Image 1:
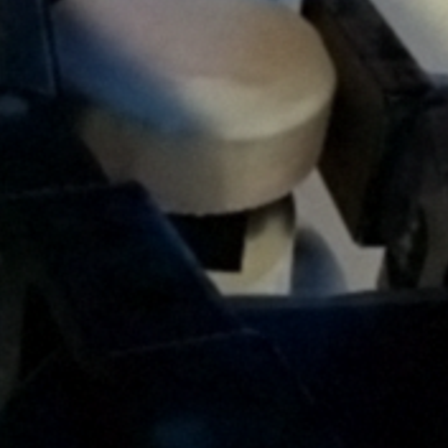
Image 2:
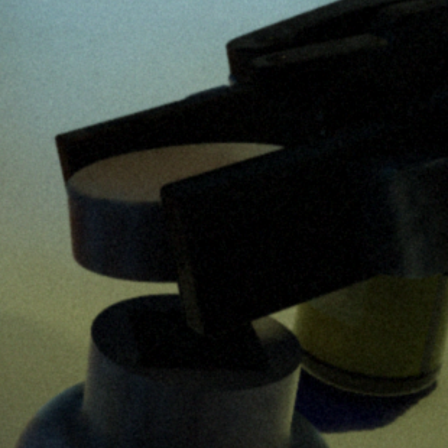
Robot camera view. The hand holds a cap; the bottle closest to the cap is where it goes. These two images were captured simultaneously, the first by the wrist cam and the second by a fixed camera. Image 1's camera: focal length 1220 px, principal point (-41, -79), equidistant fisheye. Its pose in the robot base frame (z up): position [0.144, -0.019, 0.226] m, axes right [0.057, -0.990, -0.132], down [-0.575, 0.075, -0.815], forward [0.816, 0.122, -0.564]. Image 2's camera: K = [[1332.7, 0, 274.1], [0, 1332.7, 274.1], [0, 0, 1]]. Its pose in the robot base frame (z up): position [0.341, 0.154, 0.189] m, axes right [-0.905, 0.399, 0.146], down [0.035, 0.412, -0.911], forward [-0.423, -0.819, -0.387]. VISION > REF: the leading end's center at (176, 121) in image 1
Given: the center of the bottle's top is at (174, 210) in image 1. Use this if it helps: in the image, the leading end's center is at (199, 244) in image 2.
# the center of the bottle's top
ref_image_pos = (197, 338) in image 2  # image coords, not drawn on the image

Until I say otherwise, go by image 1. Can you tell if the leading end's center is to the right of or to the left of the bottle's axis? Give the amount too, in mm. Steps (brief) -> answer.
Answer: Leading end at (176, 121), bottle at (174, 210)
Gap along the axis ≈ 16.5 mm
Pushed straight on, it lands at (177, 202)
Its miss has a component of 3.2 px to the right
Scale that way ≈ 6.95 px/mm
Offset = 3.2 / 6.95 = 0.5 mm
Final answer: right, 0.5 mm
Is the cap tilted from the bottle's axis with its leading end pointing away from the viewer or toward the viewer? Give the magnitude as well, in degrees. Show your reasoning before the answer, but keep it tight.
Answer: If it were straight, the cap would be seen about 45° from end-on
It's seen about 55° from end-on
Its upper end leans 55 - 45 = 10° away from the viewer, so its leading end points toward the viewer
Final answer: toward, 10°
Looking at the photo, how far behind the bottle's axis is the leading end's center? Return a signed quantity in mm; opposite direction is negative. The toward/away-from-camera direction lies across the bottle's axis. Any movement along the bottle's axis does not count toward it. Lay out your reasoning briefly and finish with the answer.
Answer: Image 1: leading end at (176, 121), bottle at (174, 210)
Image 2: leading end at (199, 244), bottle at (197, 338)
Let g be the gap along the axis, d the offset away from image 1's camera, and s the offset to the right in image 1
s ≈ 0.5 mm
In image 1 it looks 12.1 mm out along the axis: 0.66 g + 0.75 d = 12.1
In image 2 it looks 14.8 mm out along the axis: 0.9 g - 0.16 d + 0.41 s = 14.8
Solving: g = 16.5 mm, d = 1.6 mm
Final answer: 1.6
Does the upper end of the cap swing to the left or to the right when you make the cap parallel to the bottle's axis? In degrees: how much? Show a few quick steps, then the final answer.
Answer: Leading end at (176, 121)
10 mm back along its center line: (187, 59)
If it were straight, that would be at (175, 66)
The difference has a component of 12.2 px to the right
At about 7.67 px/mm, that's 12.2 / 7.67 = 1.6 mm
Its upper end leans asin(1.6 / 10) = 9° that way, so its leading end points to the left
Final answer: left, 9°
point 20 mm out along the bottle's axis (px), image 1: (172, 111)
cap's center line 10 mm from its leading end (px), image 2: (194, 183)
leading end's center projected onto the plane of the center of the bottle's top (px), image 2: (187, 337)
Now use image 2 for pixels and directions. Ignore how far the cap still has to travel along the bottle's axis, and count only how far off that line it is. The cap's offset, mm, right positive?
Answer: -1.7 mm
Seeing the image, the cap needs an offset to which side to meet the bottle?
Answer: The right
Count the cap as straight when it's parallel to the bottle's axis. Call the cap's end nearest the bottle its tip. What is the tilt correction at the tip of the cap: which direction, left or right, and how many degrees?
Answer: Left, 12°
